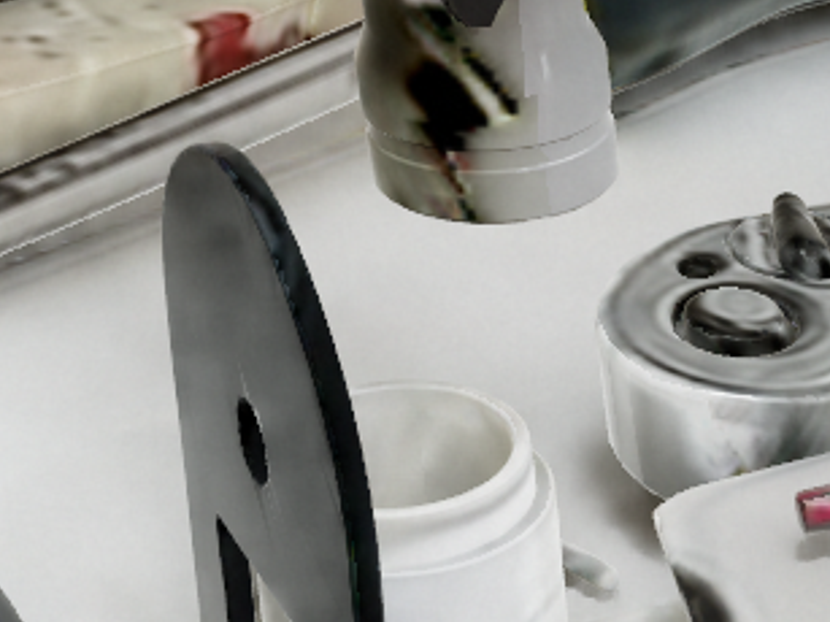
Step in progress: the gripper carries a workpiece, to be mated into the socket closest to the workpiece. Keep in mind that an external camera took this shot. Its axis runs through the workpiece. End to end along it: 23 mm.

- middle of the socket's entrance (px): [395, 446]
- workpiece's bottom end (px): [496, 177]
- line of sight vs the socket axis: 60°
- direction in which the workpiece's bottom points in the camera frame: [0.09, 0.88, 0.46]
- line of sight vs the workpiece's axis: 63°
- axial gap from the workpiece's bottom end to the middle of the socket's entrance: 29.1 mm
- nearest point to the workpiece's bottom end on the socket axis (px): [375, 148]
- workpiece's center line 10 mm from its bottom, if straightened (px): [490, 70]
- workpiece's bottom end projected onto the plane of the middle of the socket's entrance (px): [513, 478]

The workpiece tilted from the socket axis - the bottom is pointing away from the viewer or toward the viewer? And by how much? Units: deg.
0°

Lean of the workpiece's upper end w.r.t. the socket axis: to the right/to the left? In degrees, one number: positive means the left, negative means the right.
1

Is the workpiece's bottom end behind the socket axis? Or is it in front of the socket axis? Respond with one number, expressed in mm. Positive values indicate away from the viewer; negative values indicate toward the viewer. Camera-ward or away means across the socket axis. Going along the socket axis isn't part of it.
-6.9

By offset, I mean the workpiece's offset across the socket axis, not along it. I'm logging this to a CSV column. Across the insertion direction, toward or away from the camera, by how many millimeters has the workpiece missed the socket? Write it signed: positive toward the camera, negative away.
6.9
